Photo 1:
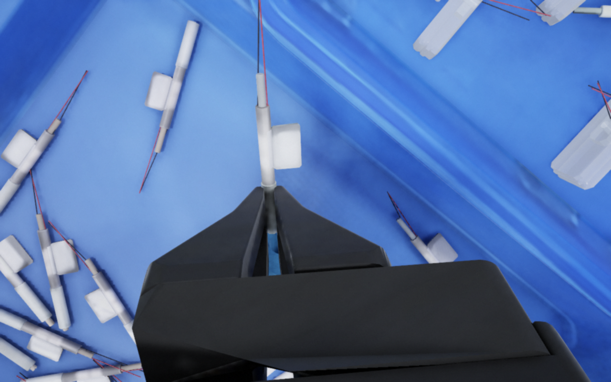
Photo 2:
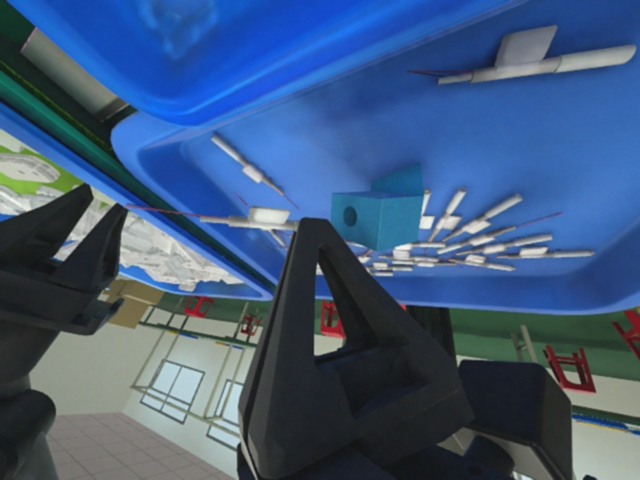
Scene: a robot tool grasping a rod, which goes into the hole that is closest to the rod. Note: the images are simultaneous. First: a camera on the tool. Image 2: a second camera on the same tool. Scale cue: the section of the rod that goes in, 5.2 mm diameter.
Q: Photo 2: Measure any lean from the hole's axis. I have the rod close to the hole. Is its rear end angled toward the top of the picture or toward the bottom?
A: Top

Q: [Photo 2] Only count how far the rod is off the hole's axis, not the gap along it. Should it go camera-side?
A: Yes.

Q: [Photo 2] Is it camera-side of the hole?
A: No.

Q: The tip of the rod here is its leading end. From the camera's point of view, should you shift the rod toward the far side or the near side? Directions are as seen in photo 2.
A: The near side

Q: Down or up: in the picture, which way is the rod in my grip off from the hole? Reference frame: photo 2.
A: down

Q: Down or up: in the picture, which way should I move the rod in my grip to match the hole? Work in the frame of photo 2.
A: up

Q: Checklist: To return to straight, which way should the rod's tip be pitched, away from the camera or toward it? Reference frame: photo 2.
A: The tip should be pitched 6° away from the camera.

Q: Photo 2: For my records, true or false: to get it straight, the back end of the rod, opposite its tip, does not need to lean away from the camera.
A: True
